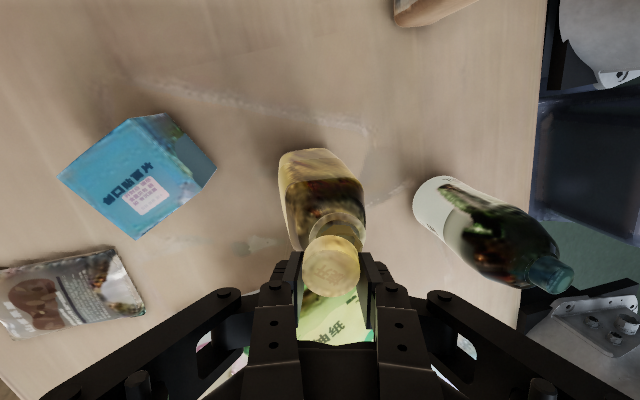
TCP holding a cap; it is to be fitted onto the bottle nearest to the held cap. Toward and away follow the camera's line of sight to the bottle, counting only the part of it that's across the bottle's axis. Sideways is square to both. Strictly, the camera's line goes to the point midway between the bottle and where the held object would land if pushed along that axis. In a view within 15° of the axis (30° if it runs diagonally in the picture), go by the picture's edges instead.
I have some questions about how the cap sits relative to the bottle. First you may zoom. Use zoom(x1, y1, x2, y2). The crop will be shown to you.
zoom(260, 190, 380, 310)
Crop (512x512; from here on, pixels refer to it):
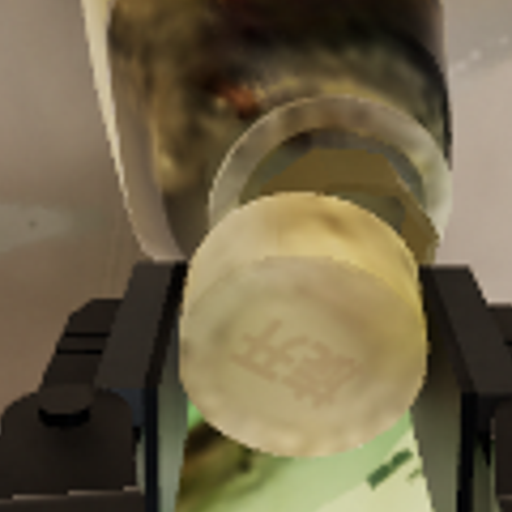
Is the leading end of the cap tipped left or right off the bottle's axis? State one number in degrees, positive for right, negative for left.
9
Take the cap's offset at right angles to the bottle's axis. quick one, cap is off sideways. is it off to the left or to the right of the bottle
to the left
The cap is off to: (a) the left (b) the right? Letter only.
a
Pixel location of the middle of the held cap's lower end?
(301, 291)
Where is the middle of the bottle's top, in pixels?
(351, 262)
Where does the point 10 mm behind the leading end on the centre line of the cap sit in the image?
(305, 337)
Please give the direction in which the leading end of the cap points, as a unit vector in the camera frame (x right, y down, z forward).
[-0.01, -0.36, 0.93]
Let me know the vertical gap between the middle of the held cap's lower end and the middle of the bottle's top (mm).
5.7 mm
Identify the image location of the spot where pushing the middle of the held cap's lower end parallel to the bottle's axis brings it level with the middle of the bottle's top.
(293, 268)
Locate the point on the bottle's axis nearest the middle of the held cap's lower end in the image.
(361, 285)
